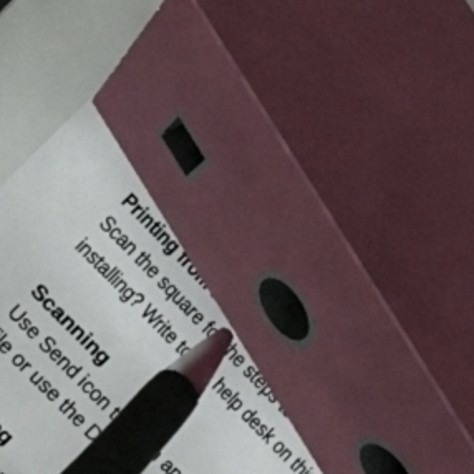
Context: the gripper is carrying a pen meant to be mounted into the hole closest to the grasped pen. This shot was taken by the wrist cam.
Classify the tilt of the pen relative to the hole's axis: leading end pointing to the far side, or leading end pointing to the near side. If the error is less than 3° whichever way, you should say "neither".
Far side

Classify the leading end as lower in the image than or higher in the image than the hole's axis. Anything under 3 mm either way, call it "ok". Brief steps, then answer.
Leading end at (226, 333), hole at (283, 309)
Gap along the axis ≈ 14.5 mm
Pushed straight in, it lands at (279, 300)
Its miss has a component of 9.8 px toward the top of the picture
Scale that way ≈ 4.79 px/mm
Offset = 9.8 / 4.79 = 2.0 mm
Answer: ok

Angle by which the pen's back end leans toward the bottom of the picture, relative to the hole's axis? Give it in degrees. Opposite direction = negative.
12
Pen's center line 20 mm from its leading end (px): (173, 393)
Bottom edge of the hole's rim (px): (303, 339)
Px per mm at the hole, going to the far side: 2.4
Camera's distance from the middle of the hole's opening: 23.2 cm
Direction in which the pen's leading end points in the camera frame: [0.60, -0.57, 0.57]
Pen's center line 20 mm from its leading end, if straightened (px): (150, 382)
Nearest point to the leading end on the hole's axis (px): (231, 342)
